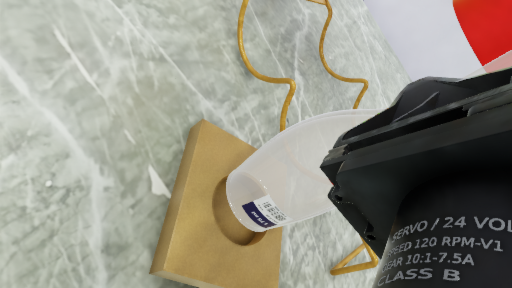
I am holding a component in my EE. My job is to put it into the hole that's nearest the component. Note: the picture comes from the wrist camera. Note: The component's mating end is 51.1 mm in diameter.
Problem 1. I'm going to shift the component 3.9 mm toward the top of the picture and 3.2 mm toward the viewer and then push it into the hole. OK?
No. That move goes the wrong way. Swing the component's rear end 5 deg toward the bottom of the picture and 11 deg toward the viewer, pivoting on its leading end. Move the component 3.9 mm toward the bottom of the picture and 3.2 mm toward the viewer. Then push it straight in.
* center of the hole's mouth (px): (242, 208)
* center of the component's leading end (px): (250, 199)
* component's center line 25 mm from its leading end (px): (275, 185)
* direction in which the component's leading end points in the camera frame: [-0.72, 0.47, 0.51]
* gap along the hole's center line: 7.3 mm
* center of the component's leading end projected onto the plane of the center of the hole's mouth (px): (243, 202)
